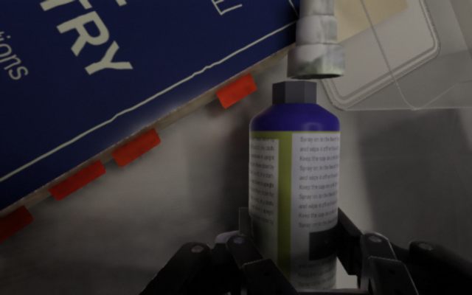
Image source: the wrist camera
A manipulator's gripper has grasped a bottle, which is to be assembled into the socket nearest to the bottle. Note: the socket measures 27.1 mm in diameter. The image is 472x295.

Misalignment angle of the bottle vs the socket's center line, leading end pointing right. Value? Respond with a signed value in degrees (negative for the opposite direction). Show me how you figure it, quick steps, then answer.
Leading end at [293, 84]
50 mm back along its center line: [292, 171]
If it were straight, that would be at [292, 169]
The difference has a component of 0.3 px right
At about 1.73 px/mm, that's 0.3 / 1.73 = 0.2 mm
Its tail end leans asin(0.2 / 50) = 0° that way
So: 0
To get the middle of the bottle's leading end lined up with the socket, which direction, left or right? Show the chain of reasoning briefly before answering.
Leading end at [293, 84], socket at [314, 76]
Gap along the axis ≈ 4.0 mm
Pushed straight in, it lands at [293, 77]
Its miss has a component of 20.9 px left
Scale that way ≈ 1.83 px/mm
Offset = 20.9 / 1.83 = 11.4 mm
So: Right
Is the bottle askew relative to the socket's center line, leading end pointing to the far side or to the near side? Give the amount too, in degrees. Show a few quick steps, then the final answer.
If it were straight, the bottle would be seen about 86° from end-on
It's seen about 80° from end-on
Its tail end leans 86 - 80 = 6° to the near side, so its leading end points to the far side
So: 6° to the far side
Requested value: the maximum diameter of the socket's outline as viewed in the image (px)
50
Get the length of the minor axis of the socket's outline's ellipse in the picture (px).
4
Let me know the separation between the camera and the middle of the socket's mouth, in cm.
15.8 cm
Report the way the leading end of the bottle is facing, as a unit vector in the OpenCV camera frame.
[0.00, -1.00, -0.06]
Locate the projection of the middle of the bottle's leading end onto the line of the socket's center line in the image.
[314, 84]
